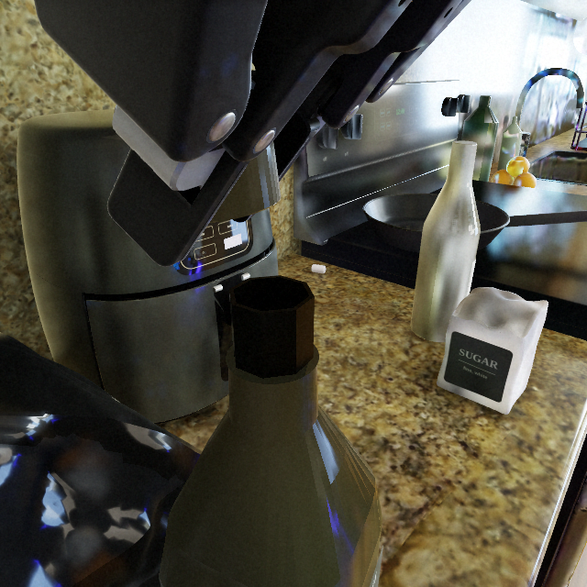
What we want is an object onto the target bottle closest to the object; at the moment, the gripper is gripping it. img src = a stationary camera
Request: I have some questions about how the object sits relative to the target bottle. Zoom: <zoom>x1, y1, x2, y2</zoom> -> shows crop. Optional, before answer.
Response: <zoom>60, 130, 350, 420</zoom>
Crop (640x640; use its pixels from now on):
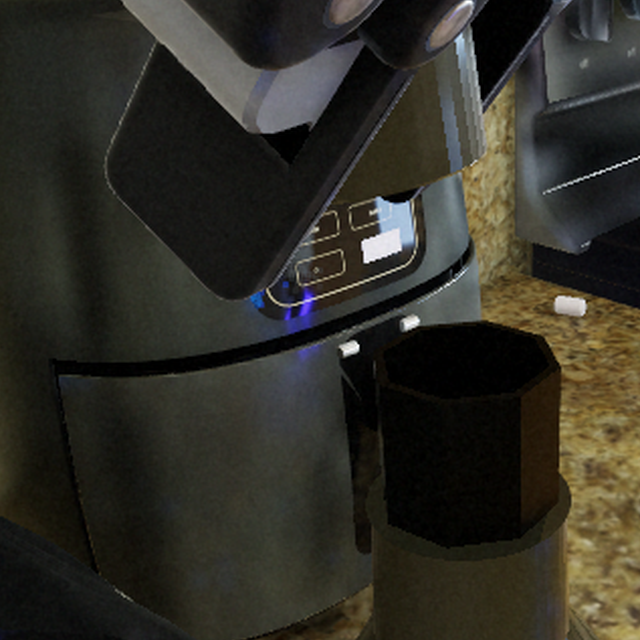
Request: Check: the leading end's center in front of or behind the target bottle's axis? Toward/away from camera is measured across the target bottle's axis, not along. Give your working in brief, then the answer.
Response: Leading end at [353, 168], target bottle at [464, 359]
Gap along the axis ≈ 29.2 mm
Pushed straight on, it lands at [369, 387]
Its miss has a component of 23.6 px toward the viewer
Scale that way ≈ 3.37 px/mm
Offset = 23.6 / 3.37 = 7.0 mm
So: in front
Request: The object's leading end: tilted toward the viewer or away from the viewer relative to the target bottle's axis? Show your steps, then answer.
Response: Leading end at [353, 168]
10 mm back along its center line: [336, 82]
If it were straight, that would be at [347, 82]
The difference has a component of 0.7 px away from the viewer
At about 1.77 px/mm, that's 0.7 / 1.77 = 0.4 mm
Its top leans asin(0.4 / 10) = 2° that way, so its leading end points toward the viewer
So: toward
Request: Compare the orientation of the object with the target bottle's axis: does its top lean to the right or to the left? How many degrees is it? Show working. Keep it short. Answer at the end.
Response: Leading end at [353, 168]
10 mm back along its center line: [336, 82]
If it were straight, that would be at [347, 82]
The difference has a component of 10.5 px to the left
At about 8.87 px/mm, that's 10.5 / 8.87 = 1.2 mm
Its top leans asin(1.2 / 10) = 7° that way, so its leading end points to the right
So: 7° left
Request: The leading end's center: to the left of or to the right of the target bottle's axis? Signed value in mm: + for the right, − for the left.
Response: -12.9
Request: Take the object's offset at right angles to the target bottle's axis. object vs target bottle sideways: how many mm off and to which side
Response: 12.9 mm, left
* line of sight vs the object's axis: 77°
